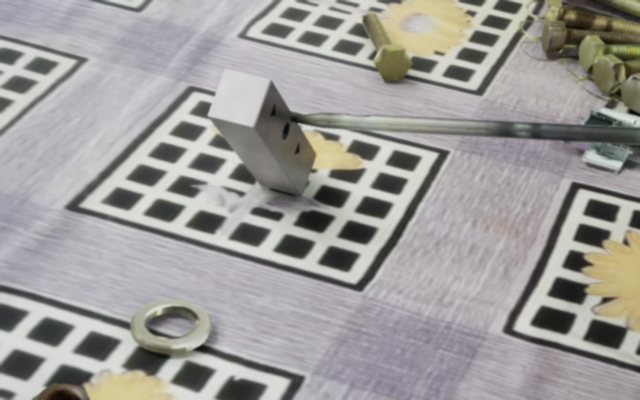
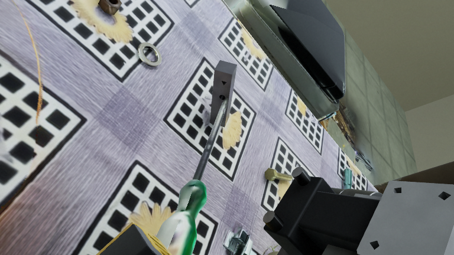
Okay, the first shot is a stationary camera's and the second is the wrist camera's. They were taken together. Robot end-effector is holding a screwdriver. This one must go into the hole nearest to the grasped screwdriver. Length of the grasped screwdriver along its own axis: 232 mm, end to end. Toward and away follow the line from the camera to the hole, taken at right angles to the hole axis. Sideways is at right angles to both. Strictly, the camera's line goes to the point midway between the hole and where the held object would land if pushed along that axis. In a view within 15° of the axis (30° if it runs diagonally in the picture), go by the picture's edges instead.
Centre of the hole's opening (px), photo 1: (286, 131)
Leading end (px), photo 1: (291, 118)
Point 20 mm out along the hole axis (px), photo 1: (332, 142)
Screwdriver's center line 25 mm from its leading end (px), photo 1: (346, 121)
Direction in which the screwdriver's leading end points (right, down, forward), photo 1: [-0.87, -0.08, 0.49]
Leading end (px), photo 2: (226, 98)
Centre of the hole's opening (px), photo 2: (222, 97)
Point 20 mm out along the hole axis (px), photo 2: (216, 108)
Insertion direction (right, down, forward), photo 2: [0.29, -0.68, 0.67]
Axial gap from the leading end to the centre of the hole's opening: 0.7 mm
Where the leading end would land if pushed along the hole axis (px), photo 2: (226, 98)
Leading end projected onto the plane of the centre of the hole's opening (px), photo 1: (290, 118)
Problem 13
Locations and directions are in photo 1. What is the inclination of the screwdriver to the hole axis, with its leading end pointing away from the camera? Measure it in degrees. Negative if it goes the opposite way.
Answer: 12.4
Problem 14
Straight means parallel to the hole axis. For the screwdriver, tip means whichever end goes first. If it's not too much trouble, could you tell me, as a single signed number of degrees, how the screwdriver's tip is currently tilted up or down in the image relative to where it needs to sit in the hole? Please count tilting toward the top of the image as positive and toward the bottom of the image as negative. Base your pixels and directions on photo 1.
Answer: -9.0°
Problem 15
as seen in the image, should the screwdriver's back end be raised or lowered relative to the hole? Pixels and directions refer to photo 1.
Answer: it should be lowered.
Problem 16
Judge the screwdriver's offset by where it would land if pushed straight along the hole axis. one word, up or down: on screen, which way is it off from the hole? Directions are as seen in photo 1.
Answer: up
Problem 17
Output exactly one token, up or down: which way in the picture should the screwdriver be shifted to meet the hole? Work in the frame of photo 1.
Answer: down
